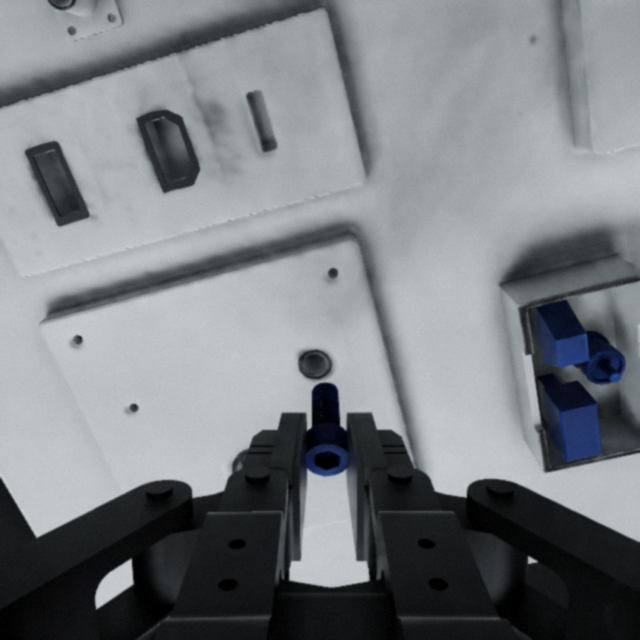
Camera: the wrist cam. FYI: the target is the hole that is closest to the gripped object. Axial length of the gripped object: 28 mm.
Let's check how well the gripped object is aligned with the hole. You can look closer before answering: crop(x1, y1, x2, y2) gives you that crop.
crop(260, 320, 420, 480)
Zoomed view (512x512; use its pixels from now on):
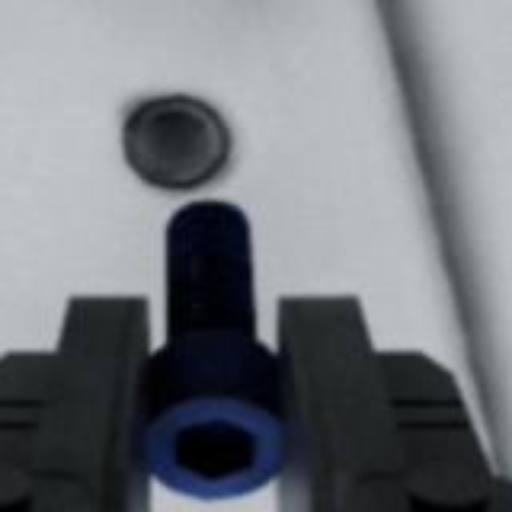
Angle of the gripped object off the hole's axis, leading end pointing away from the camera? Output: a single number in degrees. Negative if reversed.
-12
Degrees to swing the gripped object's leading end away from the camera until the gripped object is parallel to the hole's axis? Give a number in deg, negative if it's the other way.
12
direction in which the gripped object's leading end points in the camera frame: [-0.02, -0.56, 0.83]
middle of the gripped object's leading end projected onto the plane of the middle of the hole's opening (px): (207, 127)
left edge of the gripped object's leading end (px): (165, 228)
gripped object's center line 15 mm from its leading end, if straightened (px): (208, 312)
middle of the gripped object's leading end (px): (207, 228)
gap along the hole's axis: 22 mm
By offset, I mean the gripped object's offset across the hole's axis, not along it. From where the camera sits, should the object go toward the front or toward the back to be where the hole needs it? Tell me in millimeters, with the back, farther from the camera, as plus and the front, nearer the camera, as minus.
+2 mm
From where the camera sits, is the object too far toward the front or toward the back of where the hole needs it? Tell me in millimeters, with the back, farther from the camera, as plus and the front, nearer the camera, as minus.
-2 mm
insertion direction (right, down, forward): [0.00, -0.38, 0.93]
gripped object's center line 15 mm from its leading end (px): (211, 339)
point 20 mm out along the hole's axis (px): (173, 235)
